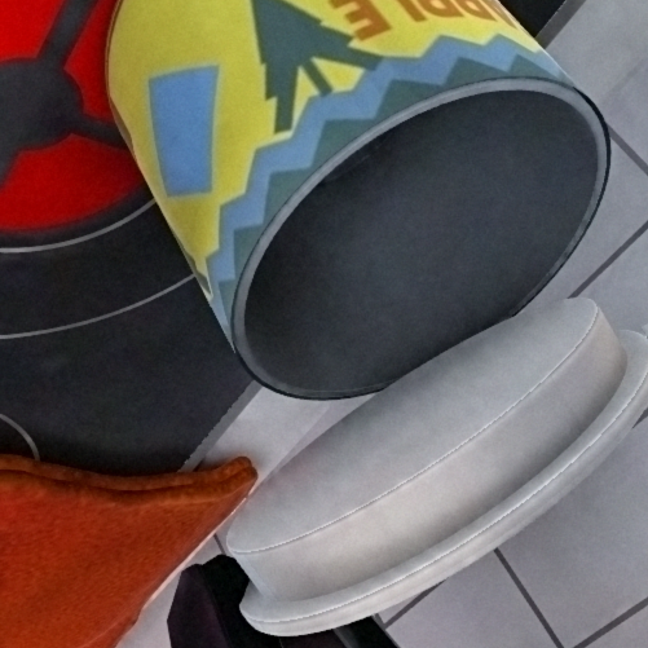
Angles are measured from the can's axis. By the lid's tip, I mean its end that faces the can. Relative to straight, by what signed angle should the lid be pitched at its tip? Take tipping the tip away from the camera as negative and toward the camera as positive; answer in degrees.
-35°

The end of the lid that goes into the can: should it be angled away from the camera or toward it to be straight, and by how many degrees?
Away from the camera, 35°

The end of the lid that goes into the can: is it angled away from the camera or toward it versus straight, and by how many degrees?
Toward the camera, 35°

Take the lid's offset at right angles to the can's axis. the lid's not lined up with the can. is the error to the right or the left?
to the left

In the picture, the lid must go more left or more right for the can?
More right
